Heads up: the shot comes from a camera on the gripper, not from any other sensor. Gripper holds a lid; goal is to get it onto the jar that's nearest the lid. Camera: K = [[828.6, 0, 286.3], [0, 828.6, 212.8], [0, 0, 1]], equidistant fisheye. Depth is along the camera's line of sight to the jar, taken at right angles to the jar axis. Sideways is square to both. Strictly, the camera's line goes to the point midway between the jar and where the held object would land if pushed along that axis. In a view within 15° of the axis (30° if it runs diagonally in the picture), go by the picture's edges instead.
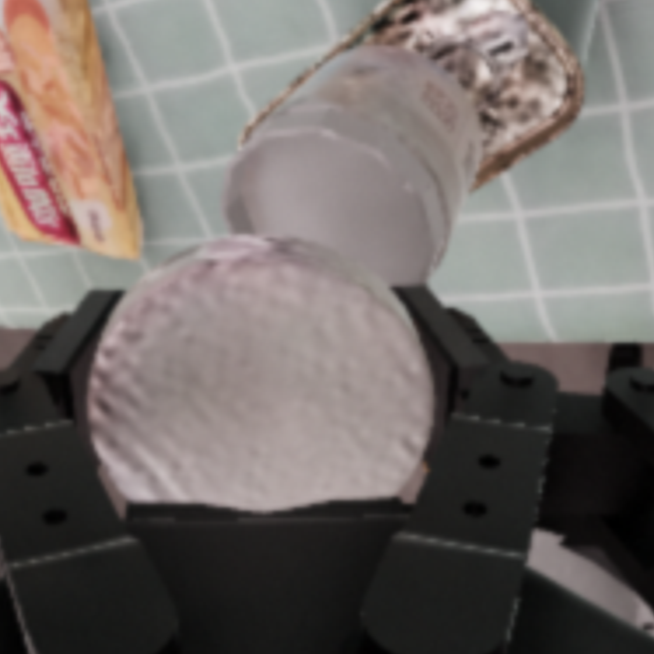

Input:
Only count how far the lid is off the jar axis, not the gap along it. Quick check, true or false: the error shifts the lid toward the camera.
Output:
True
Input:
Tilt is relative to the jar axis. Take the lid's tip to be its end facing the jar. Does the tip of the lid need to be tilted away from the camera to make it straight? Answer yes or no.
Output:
no
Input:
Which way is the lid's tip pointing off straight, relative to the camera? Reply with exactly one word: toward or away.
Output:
away
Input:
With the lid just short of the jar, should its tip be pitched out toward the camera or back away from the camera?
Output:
Out toward the camera
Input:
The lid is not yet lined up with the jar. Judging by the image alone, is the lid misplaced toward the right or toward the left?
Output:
Toward the right
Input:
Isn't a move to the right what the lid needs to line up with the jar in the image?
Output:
No
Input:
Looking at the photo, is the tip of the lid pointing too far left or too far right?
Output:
It's pointing too far left.
